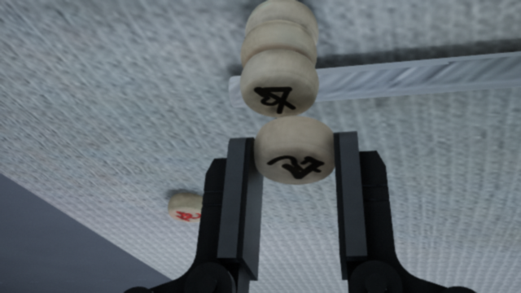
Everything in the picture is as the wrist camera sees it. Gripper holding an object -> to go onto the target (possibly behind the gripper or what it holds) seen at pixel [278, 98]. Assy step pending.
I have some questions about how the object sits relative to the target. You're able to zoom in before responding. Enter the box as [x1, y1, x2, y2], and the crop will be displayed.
[200, 40, 410, 250]
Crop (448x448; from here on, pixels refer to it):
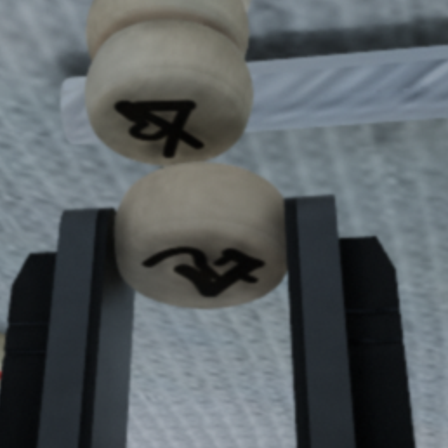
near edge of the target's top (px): (167, 75)
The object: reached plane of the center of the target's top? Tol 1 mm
no
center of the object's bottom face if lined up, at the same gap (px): (163, 197)
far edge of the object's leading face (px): (200, 247)
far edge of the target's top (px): (166, 170)
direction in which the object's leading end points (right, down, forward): [0.05, -0.85, 0.53]
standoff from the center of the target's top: 12.6 mm
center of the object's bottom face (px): (203, 205)
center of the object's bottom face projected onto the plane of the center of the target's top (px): (205, 133)
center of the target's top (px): (167, 126)
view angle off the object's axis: 57 deg
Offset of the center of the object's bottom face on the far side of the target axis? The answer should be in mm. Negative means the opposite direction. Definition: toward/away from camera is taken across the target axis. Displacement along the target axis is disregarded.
1.6
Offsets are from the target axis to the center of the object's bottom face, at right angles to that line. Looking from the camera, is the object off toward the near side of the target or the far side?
Far side
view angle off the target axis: 54 deg
